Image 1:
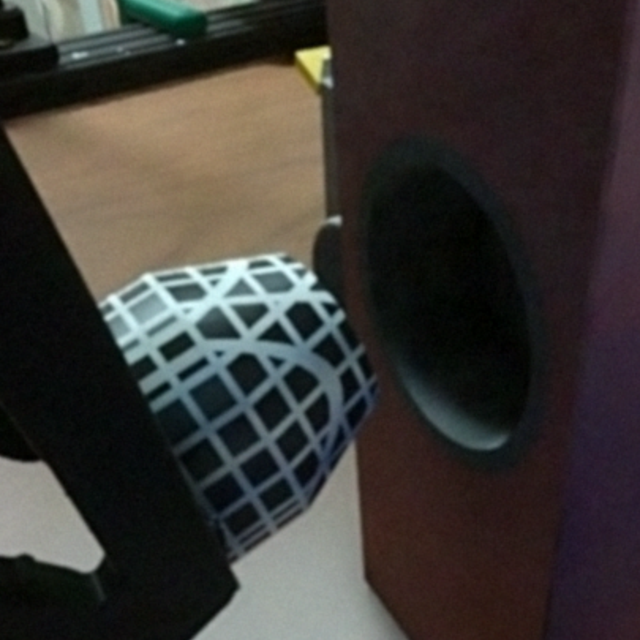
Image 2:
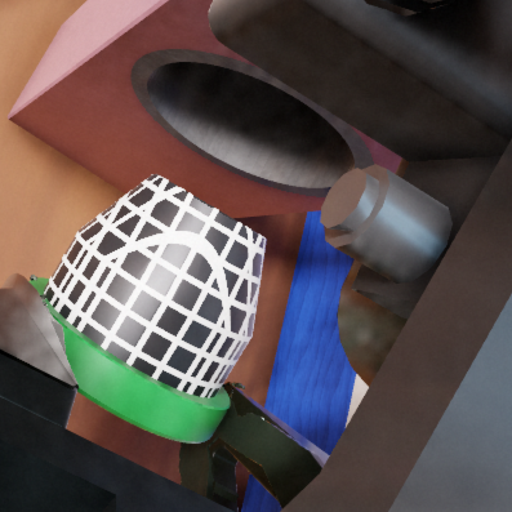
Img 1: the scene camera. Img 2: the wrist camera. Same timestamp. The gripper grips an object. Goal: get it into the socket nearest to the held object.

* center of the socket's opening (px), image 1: (438, 311)
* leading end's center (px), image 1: (328, 329)
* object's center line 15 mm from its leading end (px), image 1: (239, 387)
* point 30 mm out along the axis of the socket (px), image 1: (255, 370)
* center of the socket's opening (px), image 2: (246, 129)
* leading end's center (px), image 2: (210, 205)
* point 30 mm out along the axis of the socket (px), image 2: (180, 260)
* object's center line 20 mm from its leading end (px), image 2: (156, 294)
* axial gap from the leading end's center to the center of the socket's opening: 18 mm
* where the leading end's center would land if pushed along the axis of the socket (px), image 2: (250, 126)
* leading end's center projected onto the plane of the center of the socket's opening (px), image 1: (435, 295)
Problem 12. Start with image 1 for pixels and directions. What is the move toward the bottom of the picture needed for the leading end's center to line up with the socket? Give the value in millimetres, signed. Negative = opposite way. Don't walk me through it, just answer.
2
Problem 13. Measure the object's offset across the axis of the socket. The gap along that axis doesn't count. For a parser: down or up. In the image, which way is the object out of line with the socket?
up
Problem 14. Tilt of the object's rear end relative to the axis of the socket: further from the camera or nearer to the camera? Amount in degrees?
7.3° further
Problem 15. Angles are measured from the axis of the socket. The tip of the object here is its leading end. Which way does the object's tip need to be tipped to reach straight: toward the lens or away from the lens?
Away from the lens, by 7.3°.
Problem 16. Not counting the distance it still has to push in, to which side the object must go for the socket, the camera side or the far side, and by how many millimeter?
To the far side, 1 mm.
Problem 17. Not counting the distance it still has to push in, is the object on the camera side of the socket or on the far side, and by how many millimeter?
On the camera side, 1 mm.
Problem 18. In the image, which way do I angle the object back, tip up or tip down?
Tip down
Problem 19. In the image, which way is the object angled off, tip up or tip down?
Tip up
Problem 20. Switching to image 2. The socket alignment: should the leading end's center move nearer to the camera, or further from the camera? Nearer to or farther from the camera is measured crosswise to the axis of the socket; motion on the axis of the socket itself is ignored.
further
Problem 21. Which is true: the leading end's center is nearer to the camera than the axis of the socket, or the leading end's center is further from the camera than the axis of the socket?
nearer
